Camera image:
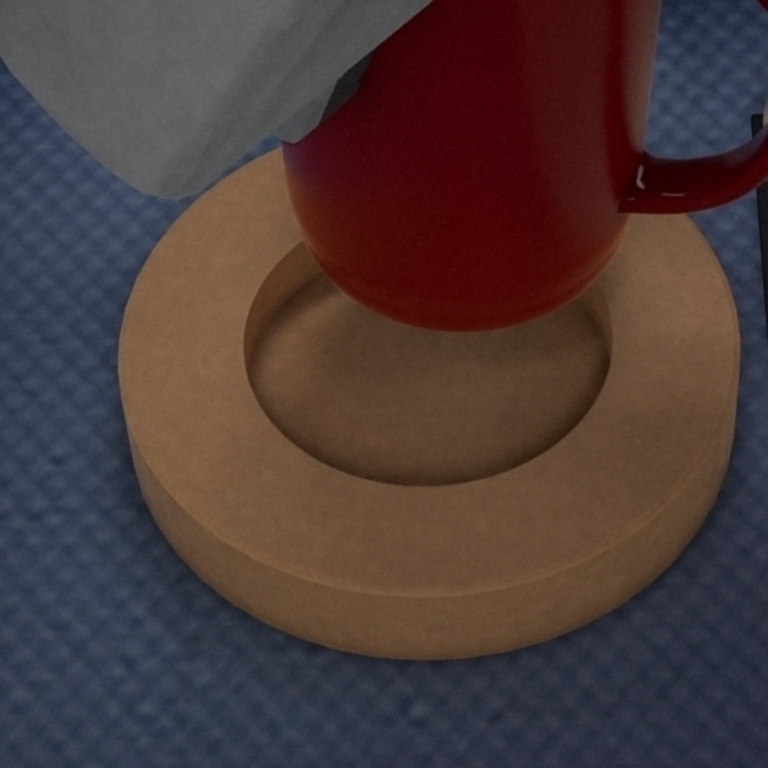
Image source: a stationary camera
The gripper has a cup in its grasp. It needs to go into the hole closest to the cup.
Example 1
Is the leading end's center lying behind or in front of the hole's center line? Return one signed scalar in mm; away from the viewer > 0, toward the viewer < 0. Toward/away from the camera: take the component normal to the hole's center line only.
17
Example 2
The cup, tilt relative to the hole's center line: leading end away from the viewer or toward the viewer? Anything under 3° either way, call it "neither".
neither
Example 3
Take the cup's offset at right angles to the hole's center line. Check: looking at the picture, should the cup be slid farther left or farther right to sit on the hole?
Farther left
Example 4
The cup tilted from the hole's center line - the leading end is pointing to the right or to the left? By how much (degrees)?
Left, 1.5°
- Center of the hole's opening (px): x=427, y=337
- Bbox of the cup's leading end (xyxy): [299, 88, 626, 335]
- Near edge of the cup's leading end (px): x=468, y=335
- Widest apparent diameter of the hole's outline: 370 px
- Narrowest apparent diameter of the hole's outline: 285 px
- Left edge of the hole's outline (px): x=243, y=345
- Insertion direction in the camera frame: [0.04, 0.62, 0.78]
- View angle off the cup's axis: 41.1°
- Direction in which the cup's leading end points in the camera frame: [0.02, 0.61, 0.79]
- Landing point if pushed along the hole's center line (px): x=464, y=268
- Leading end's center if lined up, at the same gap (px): x=424, y=278
